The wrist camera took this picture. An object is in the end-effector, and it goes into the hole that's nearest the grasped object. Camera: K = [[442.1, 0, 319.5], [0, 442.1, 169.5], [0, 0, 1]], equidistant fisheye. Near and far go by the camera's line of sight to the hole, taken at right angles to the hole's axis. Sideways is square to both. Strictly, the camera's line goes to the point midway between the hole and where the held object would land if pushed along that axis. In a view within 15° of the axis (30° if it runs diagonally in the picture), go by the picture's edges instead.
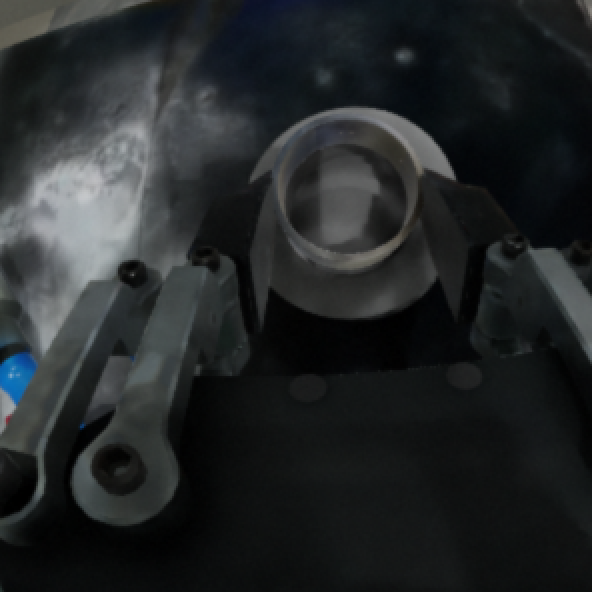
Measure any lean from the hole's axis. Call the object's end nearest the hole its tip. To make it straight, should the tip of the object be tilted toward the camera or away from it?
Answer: The tip should be tilted 6° toward the camera.

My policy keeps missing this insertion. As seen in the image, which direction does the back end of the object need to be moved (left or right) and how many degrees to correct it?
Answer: Left, 8 degrees
